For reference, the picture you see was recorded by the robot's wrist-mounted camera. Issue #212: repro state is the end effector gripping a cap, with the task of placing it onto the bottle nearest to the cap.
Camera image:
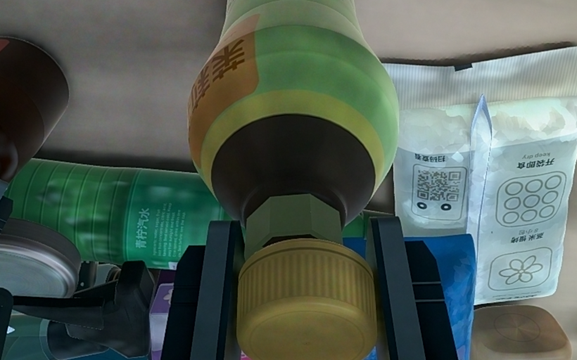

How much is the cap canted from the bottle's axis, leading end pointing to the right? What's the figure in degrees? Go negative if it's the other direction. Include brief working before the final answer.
Leading end at x=305, y=279
10 mm back along its center line: x=306, y=317
If it were straight, that would be at x=307, y=315
The difference has a component of 0.9 px to the left
At about 4.49 px/mm, that's 0.9 / 4.49 = 0.2 mm
Its rear end leans asin(0.2 / 10) = 1° that way, so its leading end points to the right
Final answer: +1
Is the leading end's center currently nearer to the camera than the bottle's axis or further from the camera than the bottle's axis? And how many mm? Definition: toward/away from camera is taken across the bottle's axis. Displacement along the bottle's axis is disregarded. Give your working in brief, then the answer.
Leading end at x=305, y=279, bottle at x=295, y=266
Gap along the axis ≈ 7.0 mm
Pushed straight on, it lands at x=304, y=257
Its miss has a component of 8.6 px nearer to the camera
Scale that way ≈ 2.75 px/mm
Offset = 8.6 / 2.75 = 3.1 mm
Final answer: Nearer, 3.1 mm
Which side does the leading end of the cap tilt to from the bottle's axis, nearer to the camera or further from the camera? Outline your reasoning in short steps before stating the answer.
If it were straight, the cap would be seen about 50° from end-on
It's seen about 54° from end-on
Its rear end leans 54 - 50 = 4° further from the camera, so its leading end points nearer to the camera
Final answer: Nearer
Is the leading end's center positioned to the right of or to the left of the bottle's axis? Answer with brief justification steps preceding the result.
Leading end at x=305, y=279, bottle at x=295, y=266
Gap along the axis ≈ 7.0 mm
Pushed straight on, it lands at x=304, y=257
Its miss has a component of 9.1 px to the right
Scale that way ≈ 4.01 px/mm
Offset = 9.1 / 4.01 = 2.3 mm
Final answer: Right
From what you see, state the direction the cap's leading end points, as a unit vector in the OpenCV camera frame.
[0.03, -0.63, 0.77]
